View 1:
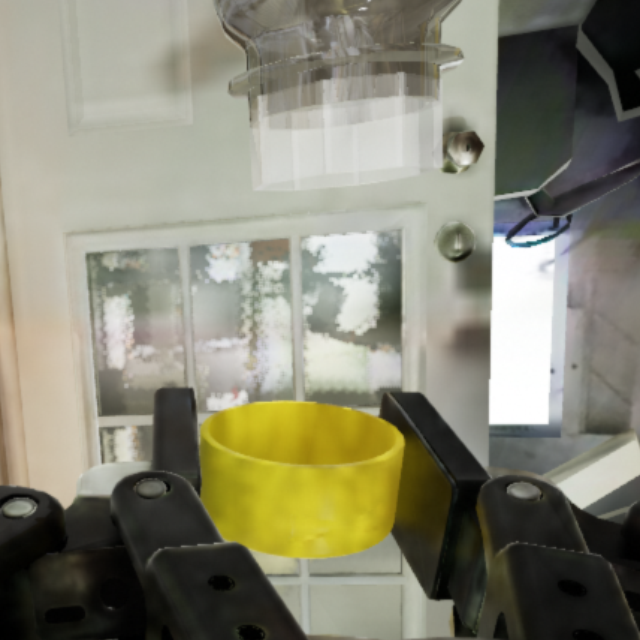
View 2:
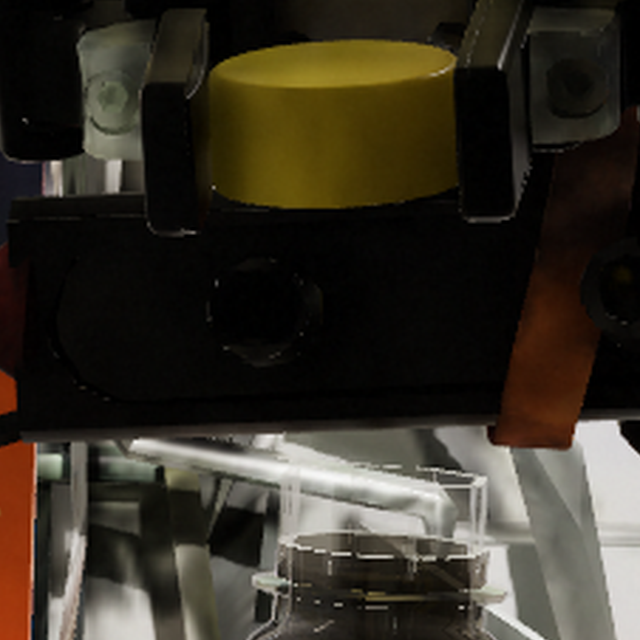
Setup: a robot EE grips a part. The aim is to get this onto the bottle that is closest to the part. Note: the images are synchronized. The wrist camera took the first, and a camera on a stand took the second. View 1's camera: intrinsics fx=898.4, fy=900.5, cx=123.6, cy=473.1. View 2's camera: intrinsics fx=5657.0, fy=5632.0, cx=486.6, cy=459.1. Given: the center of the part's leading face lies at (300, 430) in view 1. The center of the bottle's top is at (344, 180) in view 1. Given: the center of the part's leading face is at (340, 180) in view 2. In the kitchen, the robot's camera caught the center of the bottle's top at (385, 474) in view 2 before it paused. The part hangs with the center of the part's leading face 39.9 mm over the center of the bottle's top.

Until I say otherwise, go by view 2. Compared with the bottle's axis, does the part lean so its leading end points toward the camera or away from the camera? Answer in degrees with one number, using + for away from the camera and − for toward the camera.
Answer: 9

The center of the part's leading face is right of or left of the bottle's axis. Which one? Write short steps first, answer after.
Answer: Leading end at (340, 180), bottle at (385, 474)
Gap along the axis ≈ 39.9 mm
Pushed straight on, it lands at (329, 474)
Its miss has a component of 56.5 px left
Scale that way ≈ 7.39 px/mm
Offset = 56.5 / 7.39 = 7.6 mm
So: left

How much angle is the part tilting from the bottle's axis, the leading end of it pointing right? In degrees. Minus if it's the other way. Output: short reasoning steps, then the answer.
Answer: Leading end at (340, 180)
10 mm back along its center line: (337, 108)
If it were straight, that would be at (343, 106)
The difference has a component of 6.7 px left
At about 7.46 px/mm, that's 6.7 / 7.46 = 0.9 mm
Its tail end leans asin(0.9 / 10) = 5° that way, so its leading end points right
So: 5

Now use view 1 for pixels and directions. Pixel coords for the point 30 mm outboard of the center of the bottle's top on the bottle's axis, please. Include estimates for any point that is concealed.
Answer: (347, 372)

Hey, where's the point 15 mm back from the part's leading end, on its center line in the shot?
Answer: (294, 510)

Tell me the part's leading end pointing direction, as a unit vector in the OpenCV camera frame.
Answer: [0.00, -0.93, -0.38]

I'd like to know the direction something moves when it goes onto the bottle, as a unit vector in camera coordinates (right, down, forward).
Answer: [-0.07, -0.97, -0.22]

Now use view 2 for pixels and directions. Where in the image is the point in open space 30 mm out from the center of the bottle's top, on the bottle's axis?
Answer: (394, 254)

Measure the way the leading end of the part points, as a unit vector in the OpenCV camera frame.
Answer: [0.05, 0.96, 0.26]

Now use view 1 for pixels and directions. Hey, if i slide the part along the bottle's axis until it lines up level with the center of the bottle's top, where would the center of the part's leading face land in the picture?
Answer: (293, 186)

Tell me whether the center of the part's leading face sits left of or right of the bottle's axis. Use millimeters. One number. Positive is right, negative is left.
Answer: -7.9
